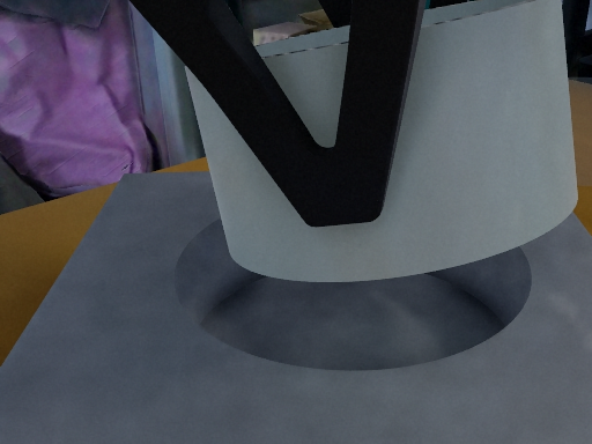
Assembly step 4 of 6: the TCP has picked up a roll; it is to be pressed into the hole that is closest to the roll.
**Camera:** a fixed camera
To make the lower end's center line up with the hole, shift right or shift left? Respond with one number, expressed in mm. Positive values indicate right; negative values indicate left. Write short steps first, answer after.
Lower end at (395, 211), hole at (349, 259)
Gap along the axis ≈ 12.1 mm
Pushed straight in, it lands at (394, 253)
Its miss has a component of 44.8 px right
Scale that way ≈ 3.92 px/mm
Offset = 44.8 / 3.92 = 11.4 mm
Answer: -11.4
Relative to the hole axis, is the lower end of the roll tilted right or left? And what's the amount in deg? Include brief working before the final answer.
Lower end at (395, 211)
10 mm back along its center line: (388, 173)
If it were straight, that would be at (396, 174)
The difference has a component of 7.1 px left
At about 4.12 px/mm, that's 7.1 / 4.12 = 1.7 mm
Its rear end leans asin(1.7 / 10) = 10° that way, so its lower end points right
Answer: Right, 10°
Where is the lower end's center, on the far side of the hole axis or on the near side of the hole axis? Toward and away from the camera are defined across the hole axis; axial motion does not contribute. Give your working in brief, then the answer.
Lower end at (395, 211), hole at (349, 259)
Gap along the axis ≈ 12.1 mm
Pushed straight in, it lands at (394, 253)
Its miss has a component of 6.2 px to the far side
Scale that way ≈ 1.93 px/mm
Offset = 6.2 / 1.93 = 3.2 mm
Answer: Far side
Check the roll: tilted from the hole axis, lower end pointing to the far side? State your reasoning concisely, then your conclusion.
If it were straight, the roll would be seen about 64° from end-on
It's seen about 73° from end-on
Its rear end leans 73 - 64 = 9° to the far side, so its lower end points to the near side
Answer: No
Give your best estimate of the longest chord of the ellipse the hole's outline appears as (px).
357 px
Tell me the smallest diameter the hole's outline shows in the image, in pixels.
182 px
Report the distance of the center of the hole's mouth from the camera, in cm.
17.9 cm
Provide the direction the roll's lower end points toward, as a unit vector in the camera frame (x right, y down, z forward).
[0.20, 0.94, 0.29]
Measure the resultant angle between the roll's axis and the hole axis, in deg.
13°
